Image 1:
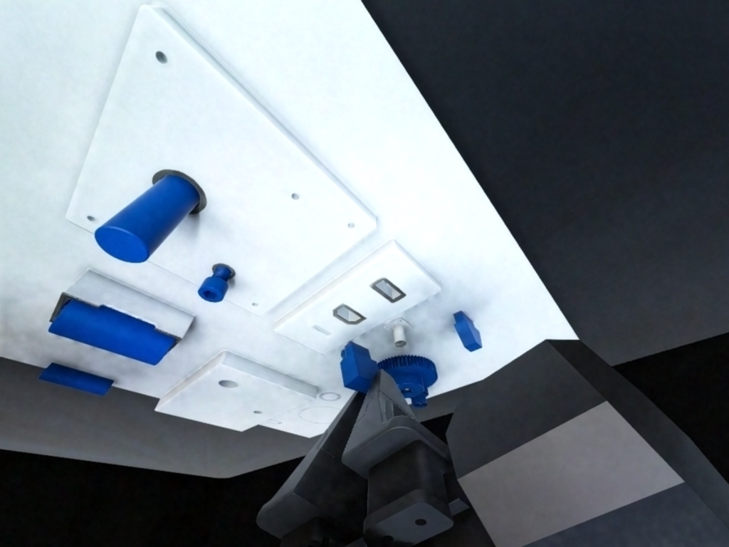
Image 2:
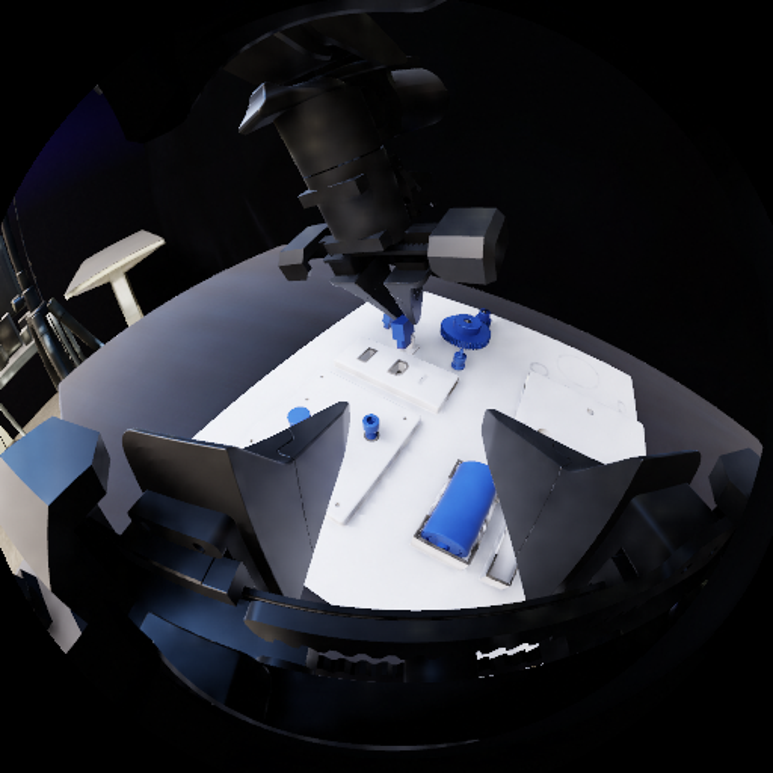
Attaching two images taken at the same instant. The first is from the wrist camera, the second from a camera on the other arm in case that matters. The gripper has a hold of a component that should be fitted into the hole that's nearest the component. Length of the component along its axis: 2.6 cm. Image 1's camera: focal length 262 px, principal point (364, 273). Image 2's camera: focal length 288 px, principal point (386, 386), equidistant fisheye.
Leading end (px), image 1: (355, 348)
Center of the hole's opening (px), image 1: (347, 315)
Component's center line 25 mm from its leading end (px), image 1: (363, 383)
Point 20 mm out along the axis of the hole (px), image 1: (346, 340)
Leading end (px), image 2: (405, 345)
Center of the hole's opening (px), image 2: (399, 367)
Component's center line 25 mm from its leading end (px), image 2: (402, 320)
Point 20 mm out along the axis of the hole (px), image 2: (400, 351)
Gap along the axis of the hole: 22.4 mm
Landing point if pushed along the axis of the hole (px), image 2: (403, 363)
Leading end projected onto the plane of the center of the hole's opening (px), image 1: (356, 321)

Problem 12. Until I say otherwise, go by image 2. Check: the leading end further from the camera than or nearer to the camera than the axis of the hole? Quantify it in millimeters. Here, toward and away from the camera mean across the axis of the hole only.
Further, 7.5 mm

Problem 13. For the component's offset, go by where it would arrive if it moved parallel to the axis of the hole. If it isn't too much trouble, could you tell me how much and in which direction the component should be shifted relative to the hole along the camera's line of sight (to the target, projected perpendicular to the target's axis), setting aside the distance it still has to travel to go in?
7.5 mm toward the camera

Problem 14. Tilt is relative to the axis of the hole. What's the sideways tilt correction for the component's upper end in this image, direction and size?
Right, 10°

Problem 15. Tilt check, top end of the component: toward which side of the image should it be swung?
Right

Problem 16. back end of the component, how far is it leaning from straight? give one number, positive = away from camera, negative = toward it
+9°

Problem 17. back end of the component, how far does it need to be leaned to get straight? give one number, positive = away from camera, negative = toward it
-9°

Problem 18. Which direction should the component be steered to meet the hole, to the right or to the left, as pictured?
It should be steered to the left.

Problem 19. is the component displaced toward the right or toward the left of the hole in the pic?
toward the right
